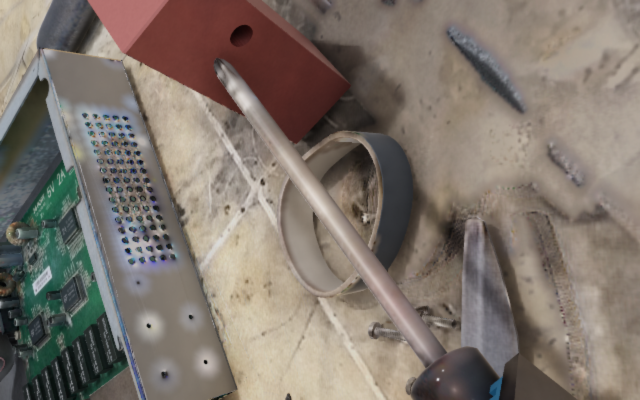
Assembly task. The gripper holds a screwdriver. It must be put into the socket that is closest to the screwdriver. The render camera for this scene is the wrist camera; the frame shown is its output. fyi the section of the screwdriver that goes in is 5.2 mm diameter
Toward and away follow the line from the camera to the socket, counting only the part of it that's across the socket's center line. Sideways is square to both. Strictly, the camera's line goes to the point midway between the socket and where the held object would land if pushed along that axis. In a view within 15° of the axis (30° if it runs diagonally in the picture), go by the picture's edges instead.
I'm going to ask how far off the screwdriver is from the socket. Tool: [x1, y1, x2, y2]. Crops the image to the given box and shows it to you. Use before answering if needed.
[130, 20, 280, 170]
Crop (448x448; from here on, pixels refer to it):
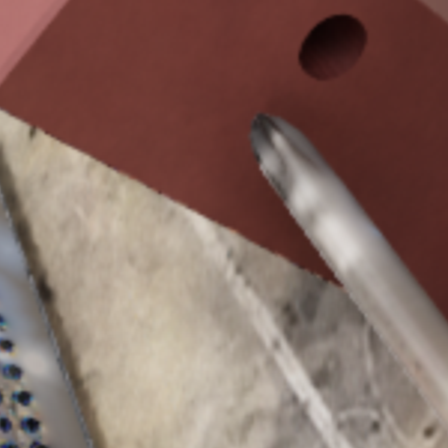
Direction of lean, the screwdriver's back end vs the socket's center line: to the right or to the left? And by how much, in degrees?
left, 2°
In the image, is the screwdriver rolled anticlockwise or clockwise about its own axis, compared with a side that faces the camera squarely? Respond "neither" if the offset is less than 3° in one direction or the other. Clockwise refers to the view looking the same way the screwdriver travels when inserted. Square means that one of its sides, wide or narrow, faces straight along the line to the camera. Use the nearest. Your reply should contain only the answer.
anticlockwise
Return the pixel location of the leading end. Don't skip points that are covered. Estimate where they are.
[258, 116]
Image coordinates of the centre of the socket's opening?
[332, 47]
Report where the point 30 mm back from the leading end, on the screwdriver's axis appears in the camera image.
[416, 336]
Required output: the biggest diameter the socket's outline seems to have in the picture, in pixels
76 px
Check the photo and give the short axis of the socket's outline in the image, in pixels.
55 px
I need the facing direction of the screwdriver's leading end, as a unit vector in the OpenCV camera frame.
[-0.52, -0.72, 0.47]
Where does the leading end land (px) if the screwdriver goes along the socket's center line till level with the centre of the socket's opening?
[237, 90]
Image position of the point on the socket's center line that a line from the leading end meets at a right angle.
[354, 73]
